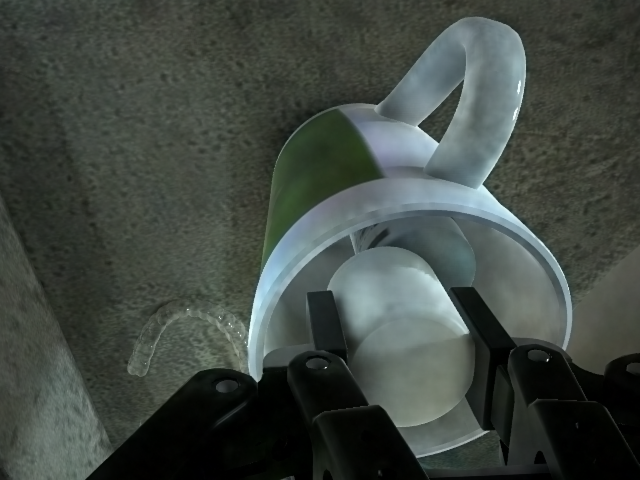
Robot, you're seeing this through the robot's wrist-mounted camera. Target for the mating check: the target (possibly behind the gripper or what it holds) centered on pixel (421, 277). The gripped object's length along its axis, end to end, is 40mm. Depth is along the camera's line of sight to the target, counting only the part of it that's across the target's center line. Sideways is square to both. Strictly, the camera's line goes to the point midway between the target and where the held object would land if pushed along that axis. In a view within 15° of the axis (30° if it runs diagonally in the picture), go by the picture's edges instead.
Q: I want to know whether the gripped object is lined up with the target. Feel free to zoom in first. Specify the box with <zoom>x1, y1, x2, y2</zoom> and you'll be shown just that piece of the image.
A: <zoom>210, 100, 590, 480</zoom>
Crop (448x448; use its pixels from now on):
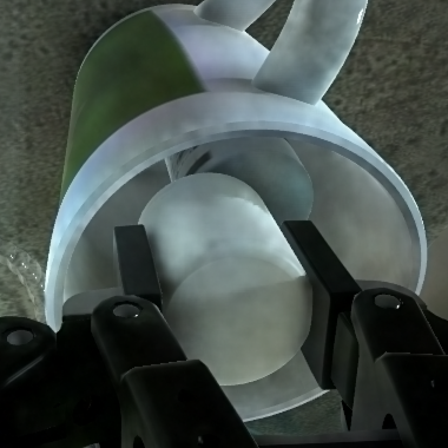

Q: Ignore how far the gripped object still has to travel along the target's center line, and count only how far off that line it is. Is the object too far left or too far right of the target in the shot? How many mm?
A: Left, 13.3 mm

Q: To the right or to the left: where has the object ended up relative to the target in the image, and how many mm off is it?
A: To the left, 13.3 mm

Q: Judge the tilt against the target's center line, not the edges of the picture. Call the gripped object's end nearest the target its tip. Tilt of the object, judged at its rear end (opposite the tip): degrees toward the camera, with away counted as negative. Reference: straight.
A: 11°

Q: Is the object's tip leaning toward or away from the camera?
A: It's leaning away from the camera.
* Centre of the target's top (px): [248, 209]
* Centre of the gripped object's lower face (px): [203, 235]
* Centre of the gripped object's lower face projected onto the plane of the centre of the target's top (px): [199, 224]
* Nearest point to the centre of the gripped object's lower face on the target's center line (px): [253, 220]
